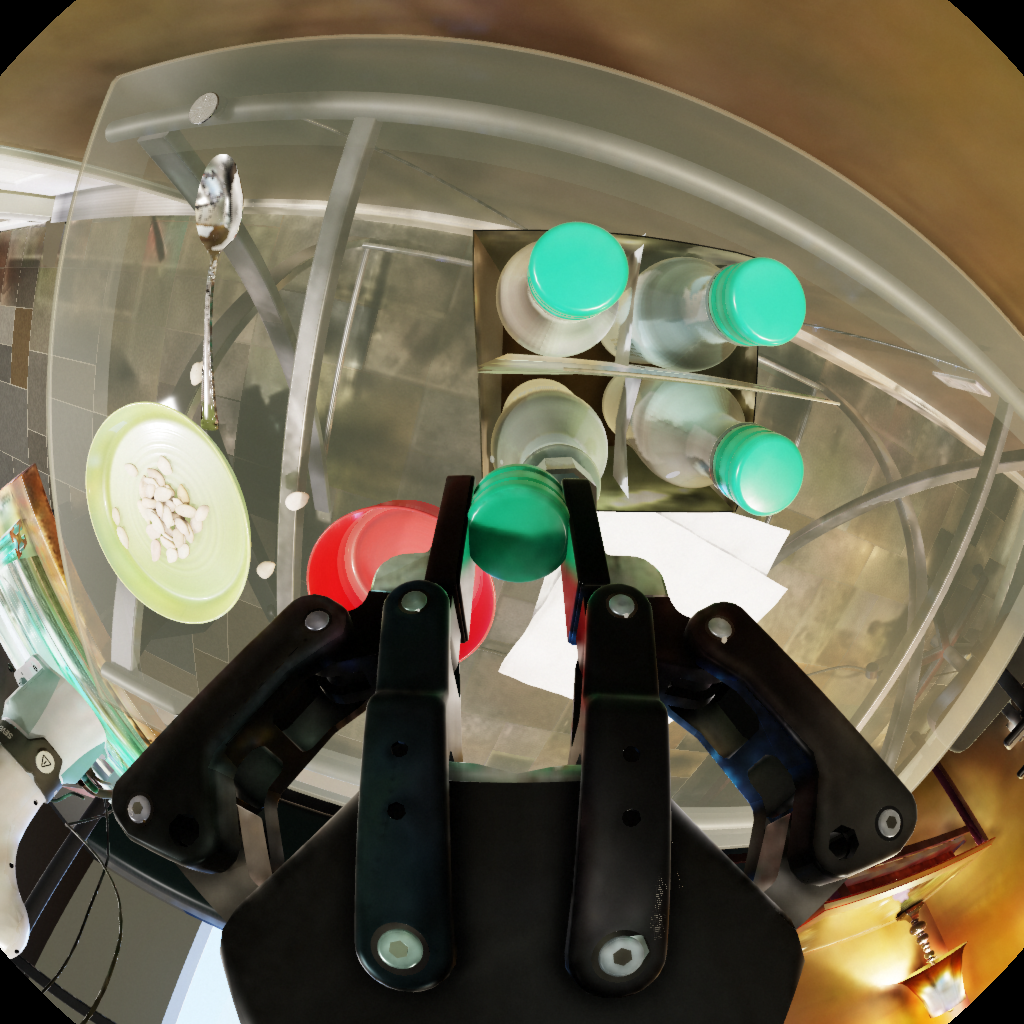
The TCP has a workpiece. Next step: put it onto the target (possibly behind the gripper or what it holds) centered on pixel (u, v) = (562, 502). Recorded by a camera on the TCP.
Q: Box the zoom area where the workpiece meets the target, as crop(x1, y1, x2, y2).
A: crop(350, 310, 650, 610)
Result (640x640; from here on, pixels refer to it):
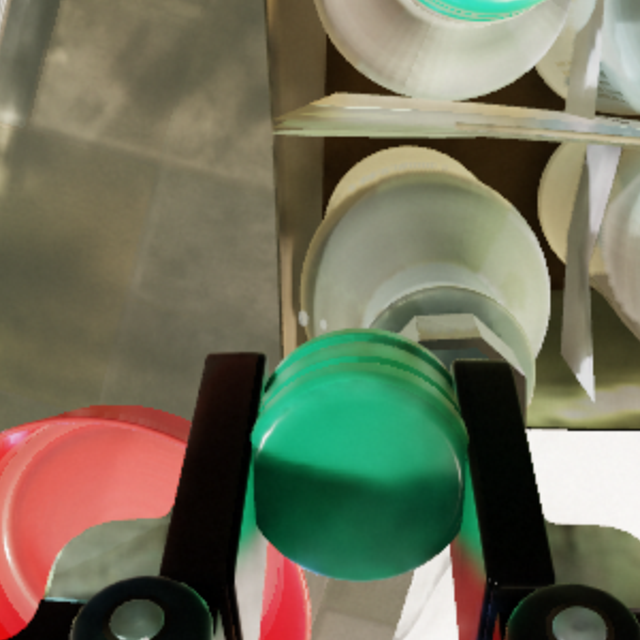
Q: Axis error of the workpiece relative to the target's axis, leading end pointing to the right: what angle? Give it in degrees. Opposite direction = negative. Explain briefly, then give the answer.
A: Leading end at (361, 426)
10 mm back along its center line: (360, 461)
If it were straight, that would be at (361, 456)
The difference has a component of 2.0 px to the left
At about 8.91 px/mm, that's 2.0 / 8.91 = 0.2 mm
Its back end leans asin(0.2 / 10) = 1° that way, so its leading end points to the right
So: 1
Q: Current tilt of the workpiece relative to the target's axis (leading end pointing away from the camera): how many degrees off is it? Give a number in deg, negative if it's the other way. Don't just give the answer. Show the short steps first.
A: If it were straight, the workpiece would be seen about 20° from end-on
It's seen about 24° from end-on
Its back end leans 24 - 20 = 4° further from the camera, so its leading end points nearer to the camera
So: -4
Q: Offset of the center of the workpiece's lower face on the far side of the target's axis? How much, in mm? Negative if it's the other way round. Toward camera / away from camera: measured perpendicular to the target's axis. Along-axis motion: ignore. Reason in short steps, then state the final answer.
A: Leading end at (361, 426), target at (453, 410)
Gap along the axis ≈ 7.0 mm
Pushed straight on, it lands at (361, 407)
Its miss has a component of 14.5 px nearer to the camera
Scale that way ≈ 7.38 px/mm
Offset = 14.5 / 7.38 = 2.0 mm
So: -2.0
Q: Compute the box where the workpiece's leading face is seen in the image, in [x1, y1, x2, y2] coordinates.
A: [257, 326, 466, 517]
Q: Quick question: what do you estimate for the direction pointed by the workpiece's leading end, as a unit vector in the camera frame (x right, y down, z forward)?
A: [0.03, -0.40, 0.91]
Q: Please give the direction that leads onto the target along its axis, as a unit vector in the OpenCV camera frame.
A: [0.02, -0.34, 0.94]
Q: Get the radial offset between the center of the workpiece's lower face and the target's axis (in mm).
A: 11.7
